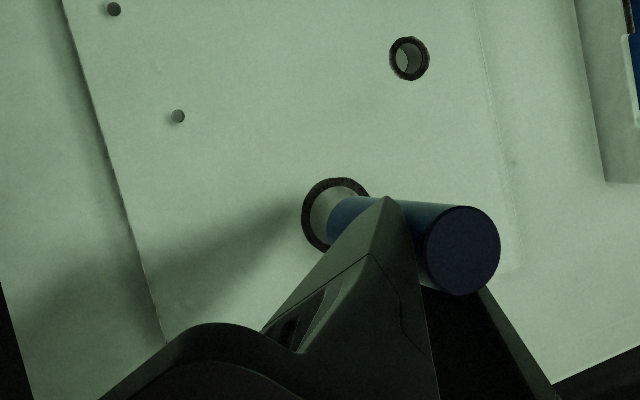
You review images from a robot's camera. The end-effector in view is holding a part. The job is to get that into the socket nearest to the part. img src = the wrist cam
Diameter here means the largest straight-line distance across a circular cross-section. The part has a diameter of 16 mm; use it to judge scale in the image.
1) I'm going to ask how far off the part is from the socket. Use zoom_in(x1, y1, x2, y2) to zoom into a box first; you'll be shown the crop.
zoom_in(260, 100, 510, 350)
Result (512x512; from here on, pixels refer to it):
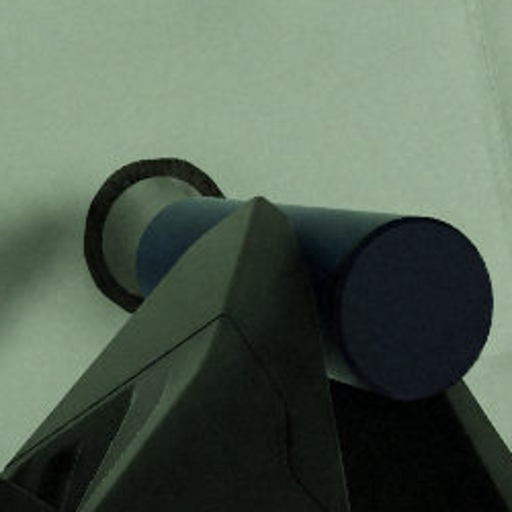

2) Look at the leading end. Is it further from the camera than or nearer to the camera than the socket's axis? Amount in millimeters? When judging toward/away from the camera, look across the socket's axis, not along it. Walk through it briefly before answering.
Leading end at [196, 262], socket at [161, 238]
Gap along the axis ≈ 23.4 mm
Pushed straight in, it lands at [131, 240]
Its miss has a component of 28.0 px nearer to the camera
Scale that way ≈ 6.8 px/mm
Offset = 28.0 / 6.8 = 4.1 mm
=> 4.1 mm nearer
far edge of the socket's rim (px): [215, 256]
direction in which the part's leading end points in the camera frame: [-0.33, -0.04, 0.94]
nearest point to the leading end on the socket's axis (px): [230, 260]
